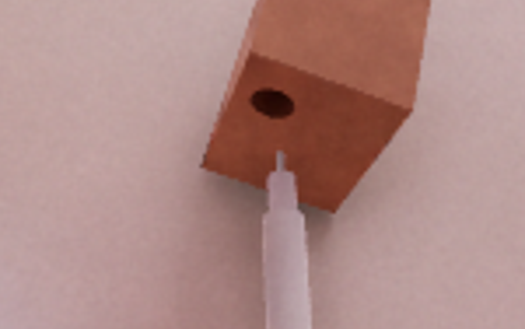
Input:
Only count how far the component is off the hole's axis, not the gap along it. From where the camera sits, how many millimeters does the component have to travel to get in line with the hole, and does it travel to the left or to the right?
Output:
4 mm, to the left
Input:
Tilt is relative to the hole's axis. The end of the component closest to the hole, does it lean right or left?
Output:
It leans left.
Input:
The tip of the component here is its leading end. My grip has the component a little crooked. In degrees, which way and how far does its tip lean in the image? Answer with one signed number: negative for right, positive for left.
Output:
15°
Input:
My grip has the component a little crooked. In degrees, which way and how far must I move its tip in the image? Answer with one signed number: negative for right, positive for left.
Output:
-15°
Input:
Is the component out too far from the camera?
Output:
Yes
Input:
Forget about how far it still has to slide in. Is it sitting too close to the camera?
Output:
No
